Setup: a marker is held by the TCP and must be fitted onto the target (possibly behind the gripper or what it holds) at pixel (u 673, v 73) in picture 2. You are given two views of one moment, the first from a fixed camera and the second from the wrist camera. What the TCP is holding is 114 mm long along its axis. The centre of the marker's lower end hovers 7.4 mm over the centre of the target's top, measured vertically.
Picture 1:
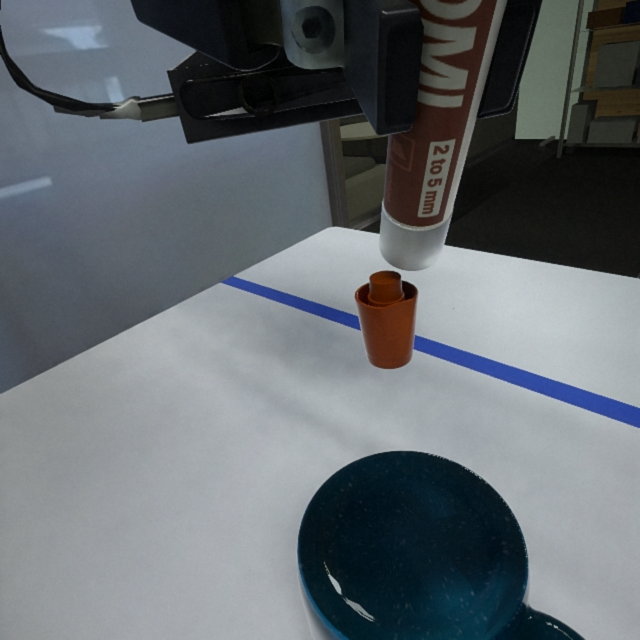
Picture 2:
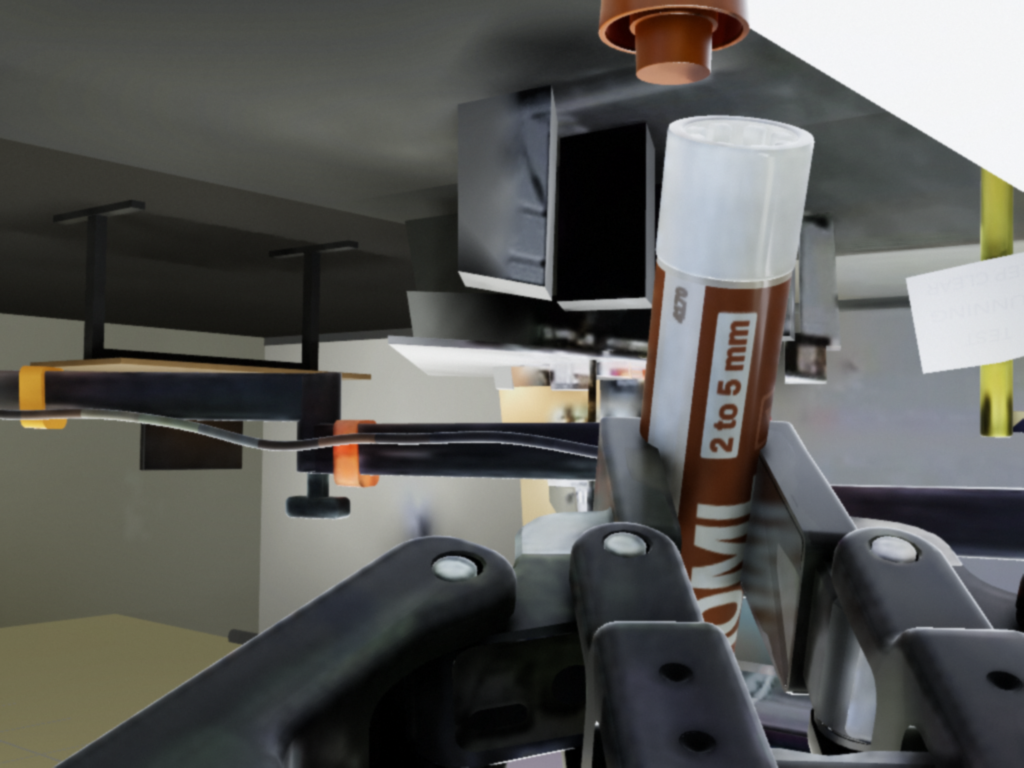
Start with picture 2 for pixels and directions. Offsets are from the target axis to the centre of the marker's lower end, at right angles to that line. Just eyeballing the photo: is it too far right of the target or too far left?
It's too far right.
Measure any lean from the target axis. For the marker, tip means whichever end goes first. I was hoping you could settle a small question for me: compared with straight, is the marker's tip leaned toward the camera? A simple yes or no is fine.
Yes
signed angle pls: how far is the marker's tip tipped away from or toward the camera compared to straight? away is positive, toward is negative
-27°
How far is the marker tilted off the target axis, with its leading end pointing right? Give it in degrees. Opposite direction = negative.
6
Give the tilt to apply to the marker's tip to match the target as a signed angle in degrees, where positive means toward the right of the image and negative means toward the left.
-6°
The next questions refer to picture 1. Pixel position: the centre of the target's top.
[385, 277]
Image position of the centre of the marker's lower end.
[410, 246]
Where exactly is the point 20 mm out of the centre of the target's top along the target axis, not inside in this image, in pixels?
[381, 209]
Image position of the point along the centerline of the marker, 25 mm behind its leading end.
[422, 177]
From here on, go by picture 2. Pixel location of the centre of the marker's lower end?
[740, 130]
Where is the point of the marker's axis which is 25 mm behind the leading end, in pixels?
[717, 319]
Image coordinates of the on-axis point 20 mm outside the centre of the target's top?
[672, 233]
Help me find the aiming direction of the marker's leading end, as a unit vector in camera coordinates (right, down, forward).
[0.04, -0.90, -0.43]
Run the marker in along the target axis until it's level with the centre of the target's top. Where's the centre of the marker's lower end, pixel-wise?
[741, 71]
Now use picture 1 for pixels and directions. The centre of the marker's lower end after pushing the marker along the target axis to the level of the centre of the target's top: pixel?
[410, 270]
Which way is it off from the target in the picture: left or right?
Right
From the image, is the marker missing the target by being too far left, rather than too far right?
No
